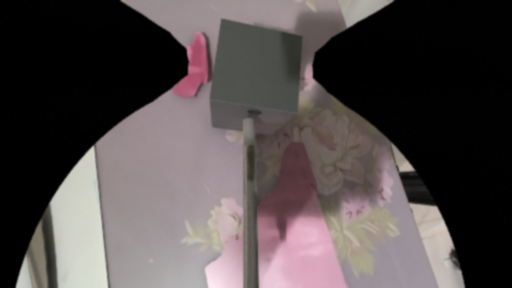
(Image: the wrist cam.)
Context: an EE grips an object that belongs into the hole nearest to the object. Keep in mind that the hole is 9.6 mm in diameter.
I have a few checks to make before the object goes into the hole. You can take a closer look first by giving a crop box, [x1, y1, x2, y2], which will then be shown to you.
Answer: [200, 90, 300, 190]
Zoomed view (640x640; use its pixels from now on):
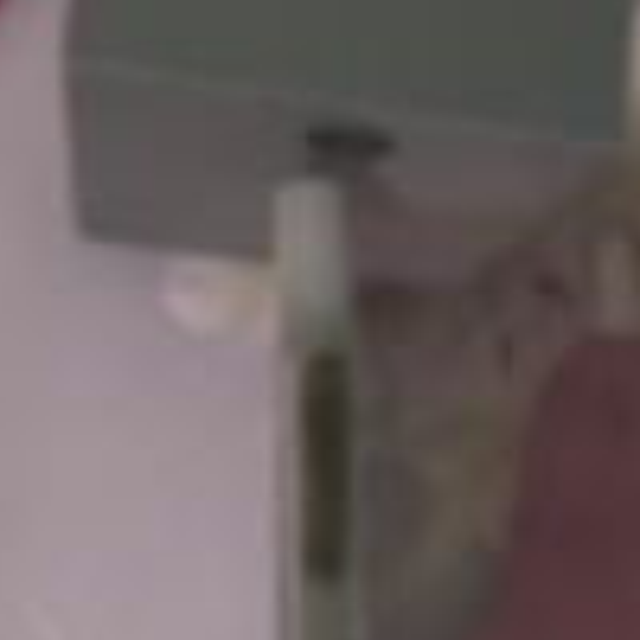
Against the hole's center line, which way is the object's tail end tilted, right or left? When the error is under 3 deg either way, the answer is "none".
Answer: right
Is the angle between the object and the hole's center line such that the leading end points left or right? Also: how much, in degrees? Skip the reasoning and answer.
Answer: left, 6 deg
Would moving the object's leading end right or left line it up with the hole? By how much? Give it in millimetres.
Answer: right, 3.3 mm
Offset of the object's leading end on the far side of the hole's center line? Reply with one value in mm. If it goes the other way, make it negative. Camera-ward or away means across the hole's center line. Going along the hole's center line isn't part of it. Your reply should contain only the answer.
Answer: 2.1
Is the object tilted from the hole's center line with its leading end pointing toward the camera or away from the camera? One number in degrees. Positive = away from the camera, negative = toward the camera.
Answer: 12
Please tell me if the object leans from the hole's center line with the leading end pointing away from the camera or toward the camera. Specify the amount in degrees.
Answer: away, 12 deg
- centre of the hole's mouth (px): (350,142)
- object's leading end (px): (314,194)
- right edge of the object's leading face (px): (351,195)
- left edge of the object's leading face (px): (277,194)
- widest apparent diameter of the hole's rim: 91 px
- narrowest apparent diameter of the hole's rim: 30 px
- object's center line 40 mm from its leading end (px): (318,562)
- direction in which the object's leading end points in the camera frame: [-0.02, -0.93, 0.38]
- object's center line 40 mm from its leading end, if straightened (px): (274,571)
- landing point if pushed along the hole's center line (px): (319,145)
